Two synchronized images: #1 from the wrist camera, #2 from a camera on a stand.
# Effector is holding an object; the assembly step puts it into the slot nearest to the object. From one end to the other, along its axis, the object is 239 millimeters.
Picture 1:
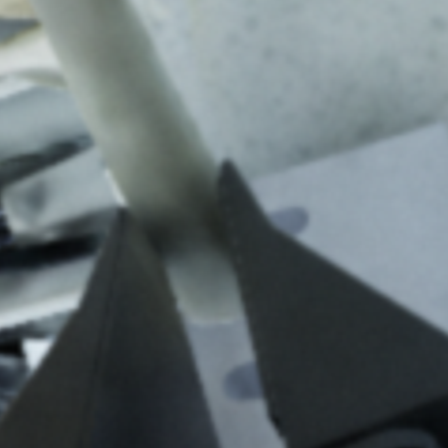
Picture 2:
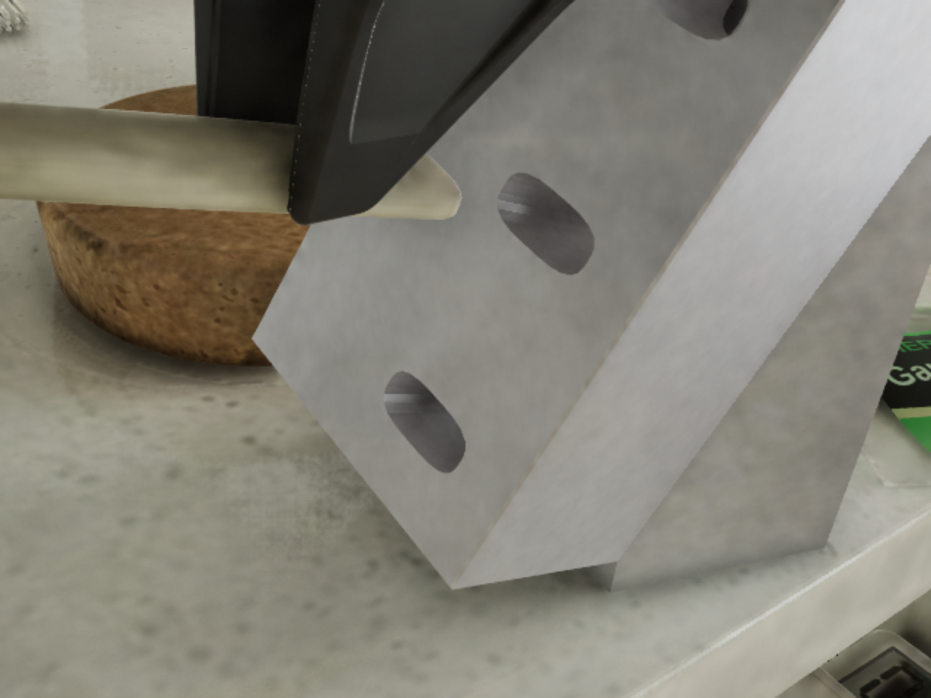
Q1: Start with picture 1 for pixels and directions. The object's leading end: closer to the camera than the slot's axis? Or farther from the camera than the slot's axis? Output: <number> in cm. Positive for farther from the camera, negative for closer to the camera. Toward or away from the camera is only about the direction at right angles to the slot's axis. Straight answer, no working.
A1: -0.31
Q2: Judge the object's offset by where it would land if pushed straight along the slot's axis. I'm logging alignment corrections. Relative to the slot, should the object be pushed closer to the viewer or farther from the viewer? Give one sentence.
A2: It should be pushed farther from the viewer.
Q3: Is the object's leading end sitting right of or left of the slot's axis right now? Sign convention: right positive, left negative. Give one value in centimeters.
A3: 0.03
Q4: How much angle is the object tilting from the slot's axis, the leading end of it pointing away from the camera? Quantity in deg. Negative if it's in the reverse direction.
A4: -6.3
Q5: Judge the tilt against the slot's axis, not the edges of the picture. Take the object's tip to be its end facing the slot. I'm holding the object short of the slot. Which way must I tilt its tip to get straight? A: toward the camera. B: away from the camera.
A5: B
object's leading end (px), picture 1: (236, 312)
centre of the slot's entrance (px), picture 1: (273, 375)
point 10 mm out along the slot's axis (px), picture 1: (258, 350)
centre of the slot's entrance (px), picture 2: (544, 222)
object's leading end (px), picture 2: (432, 177)
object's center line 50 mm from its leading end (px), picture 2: (109, 155)
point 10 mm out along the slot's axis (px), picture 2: (504, 214)
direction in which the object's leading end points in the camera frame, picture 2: [0.71, -0.05, 0.70]
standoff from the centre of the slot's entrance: 2.73 cm
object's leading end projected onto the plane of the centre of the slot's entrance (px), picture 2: (547, 202)
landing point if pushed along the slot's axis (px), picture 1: (281, 385)
